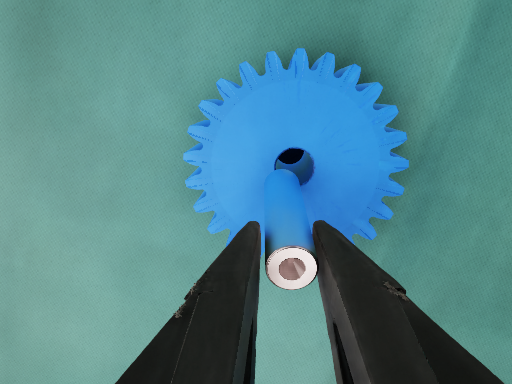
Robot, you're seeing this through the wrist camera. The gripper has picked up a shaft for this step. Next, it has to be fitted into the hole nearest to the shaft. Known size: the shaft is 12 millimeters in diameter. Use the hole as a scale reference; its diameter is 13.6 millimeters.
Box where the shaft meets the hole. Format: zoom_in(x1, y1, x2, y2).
zoom_in(210, 120, 350, 260)
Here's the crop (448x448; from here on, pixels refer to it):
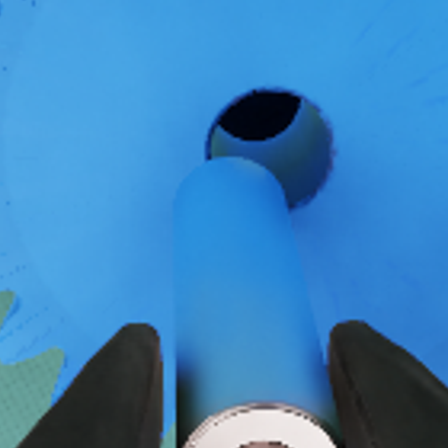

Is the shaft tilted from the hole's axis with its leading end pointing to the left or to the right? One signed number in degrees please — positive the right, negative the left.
-2

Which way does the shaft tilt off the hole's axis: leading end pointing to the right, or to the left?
Left
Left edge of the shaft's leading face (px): (172, 208)
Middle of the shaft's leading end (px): (228, 208)

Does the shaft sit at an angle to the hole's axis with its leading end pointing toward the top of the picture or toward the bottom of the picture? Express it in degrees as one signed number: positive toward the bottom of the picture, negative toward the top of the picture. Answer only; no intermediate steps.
-9
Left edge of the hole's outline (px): (210, 151)
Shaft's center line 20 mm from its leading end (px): (239, 289)
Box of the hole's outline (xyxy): [210, 91, 331, 210]
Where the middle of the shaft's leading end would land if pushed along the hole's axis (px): (227, 189)
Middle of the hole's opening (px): (270, 151)
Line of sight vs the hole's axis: 11°

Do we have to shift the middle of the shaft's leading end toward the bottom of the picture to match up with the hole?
No

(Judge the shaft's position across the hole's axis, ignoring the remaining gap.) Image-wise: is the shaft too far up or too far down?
Too far down

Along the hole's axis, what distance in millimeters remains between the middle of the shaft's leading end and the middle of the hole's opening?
Hard to tell from nearly end-on: probably 4 to 19 mm. A look from the side would settle it.

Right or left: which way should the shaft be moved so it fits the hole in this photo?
right

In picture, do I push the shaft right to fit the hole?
Yes
